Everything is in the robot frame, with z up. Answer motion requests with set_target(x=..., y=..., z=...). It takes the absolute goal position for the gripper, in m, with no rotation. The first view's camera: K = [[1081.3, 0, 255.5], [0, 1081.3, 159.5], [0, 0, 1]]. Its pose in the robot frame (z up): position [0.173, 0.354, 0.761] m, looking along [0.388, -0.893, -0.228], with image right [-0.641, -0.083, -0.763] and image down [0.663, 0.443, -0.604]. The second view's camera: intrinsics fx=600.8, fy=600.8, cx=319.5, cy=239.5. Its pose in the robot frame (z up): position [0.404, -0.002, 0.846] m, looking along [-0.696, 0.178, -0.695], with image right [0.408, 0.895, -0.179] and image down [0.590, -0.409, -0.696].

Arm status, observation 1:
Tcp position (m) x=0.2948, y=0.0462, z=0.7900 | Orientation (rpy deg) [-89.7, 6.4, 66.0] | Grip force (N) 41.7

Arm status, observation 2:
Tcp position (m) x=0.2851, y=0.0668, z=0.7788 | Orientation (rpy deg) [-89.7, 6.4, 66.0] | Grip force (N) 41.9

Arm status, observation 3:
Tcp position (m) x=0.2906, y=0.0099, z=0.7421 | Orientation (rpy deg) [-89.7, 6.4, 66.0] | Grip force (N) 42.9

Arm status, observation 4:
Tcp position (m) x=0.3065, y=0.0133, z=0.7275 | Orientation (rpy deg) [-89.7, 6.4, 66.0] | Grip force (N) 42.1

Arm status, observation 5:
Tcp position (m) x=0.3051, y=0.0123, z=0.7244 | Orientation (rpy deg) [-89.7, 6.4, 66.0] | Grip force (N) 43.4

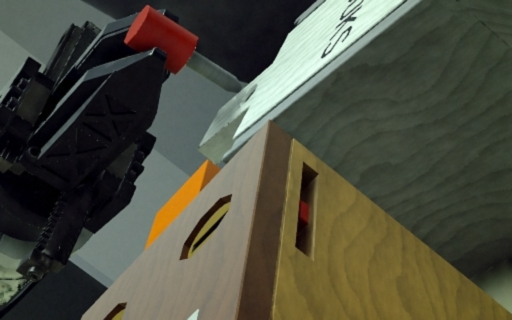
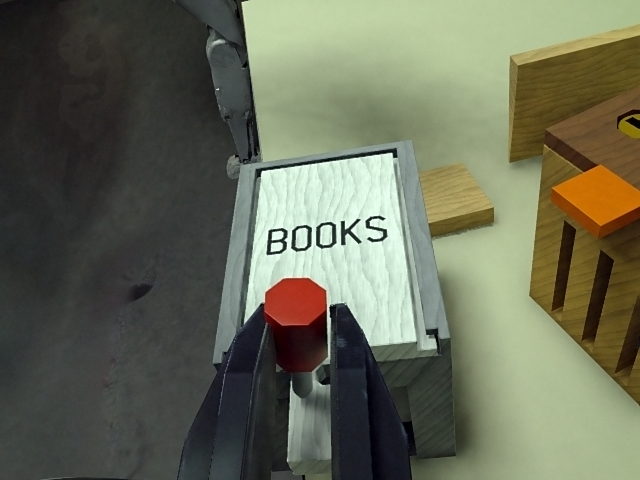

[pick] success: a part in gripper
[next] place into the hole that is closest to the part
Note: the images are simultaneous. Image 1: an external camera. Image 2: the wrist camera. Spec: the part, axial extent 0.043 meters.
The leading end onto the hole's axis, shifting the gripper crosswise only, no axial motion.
set_target(x=0.3009, y=0.0216, z=0.7244)
